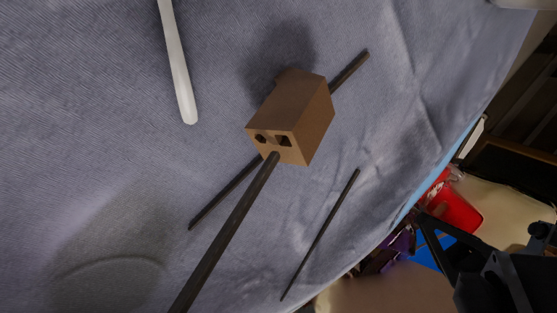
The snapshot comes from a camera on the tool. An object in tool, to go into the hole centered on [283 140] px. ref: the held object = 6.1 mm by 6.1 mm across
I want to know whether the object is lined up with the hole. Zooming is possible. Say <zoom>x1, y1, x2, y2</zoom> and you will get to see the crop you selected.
<zoom>220, 110, 320, 210</zoom>
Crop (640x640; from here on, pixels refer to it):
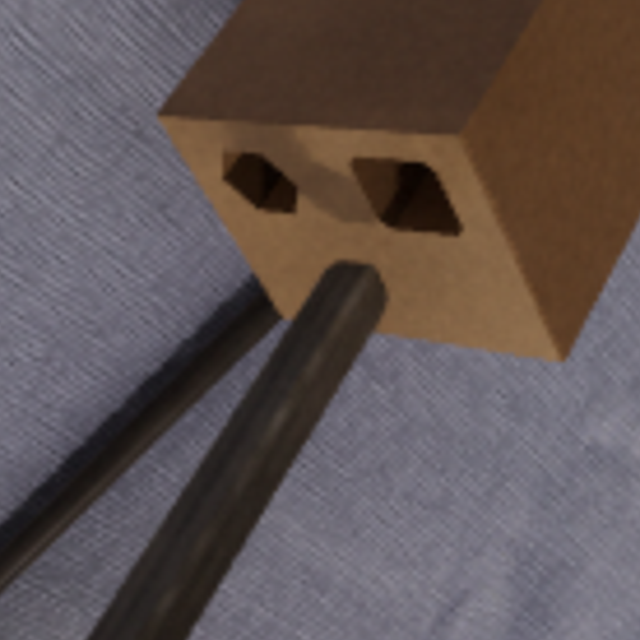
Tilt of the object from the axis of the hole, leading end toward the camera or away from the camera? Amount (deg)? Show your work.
If it were straight, the object would be seen about 60° from end-on
It's seen about 53° from end-on
Its back end leans 60 - 53 = 7° toward the camera, so its leading end points away from the camera
Final answer: away, 7°
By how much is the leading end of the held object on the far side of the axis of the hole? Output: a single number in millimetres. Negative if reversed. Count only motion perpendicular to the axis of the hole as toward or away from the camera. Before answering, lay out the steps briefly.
Leading end at [364, 275], hole at [406, 196]
Gap along the axis ≈ 6.4 mm
Pushed straight in, it lands at [392, 231]
Its miss has a component of 36.6 px away from the camera
Scale that way ≈ 5.14 px/mm
Offset = 36.6 / 5.14 = 7.1 mm
Final answer: 7.1
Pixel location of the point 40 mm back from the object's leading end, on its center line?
[174, 579]
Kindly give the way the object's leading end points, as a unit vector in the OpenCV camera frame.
[0.42, -0.69, 0.59]
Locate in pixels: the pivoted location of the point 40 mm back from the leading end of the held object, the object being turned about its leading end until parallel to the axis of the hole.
[166, 595]
